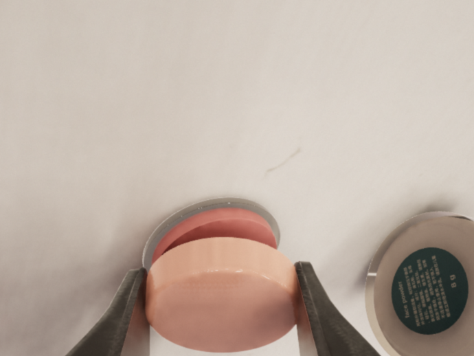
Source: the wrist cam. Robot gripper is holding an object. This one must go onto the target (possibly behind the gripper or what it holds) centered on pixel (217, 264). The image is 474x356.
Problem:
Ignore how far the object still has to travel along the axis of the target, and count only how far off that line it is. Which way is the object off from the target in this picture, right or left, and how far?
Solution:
Left, 0.7 mm
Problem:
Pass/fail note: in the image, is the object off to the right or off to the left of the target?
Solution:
Off to the left
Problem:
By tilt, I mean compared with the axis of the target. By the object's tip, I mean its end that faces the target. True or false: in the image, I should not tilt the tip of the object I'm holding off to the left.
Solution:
False
